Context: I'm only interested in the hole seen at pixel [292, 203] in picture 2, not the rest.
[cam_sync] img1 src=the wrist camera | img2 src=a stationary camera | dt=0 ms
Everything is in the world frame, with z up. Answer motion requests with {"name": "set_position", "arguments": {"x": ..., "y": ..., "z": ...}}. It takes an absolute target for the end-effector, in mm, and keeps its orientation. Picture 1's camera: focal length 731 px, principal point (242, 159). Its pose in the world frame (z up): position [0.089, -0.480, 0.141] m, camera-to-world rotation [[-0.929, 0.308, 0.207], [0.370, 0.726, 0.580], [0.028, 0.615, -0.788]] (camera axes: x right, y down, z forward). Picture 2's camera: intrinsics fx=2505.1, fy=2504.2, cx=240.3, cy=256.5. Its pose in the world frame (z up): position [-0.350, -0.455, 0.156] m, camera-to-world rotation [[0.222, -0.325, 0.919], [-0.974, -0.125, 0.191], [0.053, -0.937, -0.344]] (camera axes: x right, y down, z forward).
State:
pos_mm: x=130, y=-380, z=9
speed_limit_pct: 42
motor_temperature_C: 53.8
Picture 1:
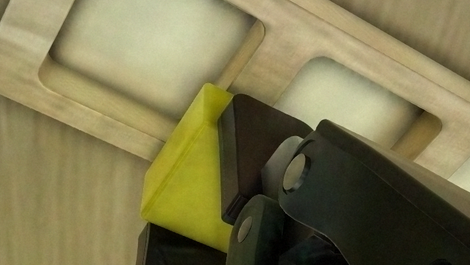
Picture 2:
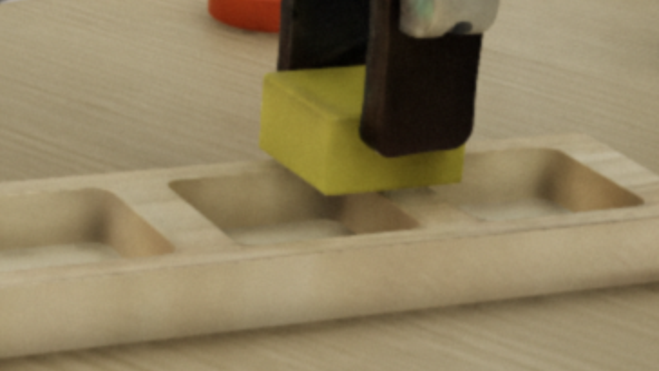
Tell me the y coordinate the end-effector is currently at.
-380
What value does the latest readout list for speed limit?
42%
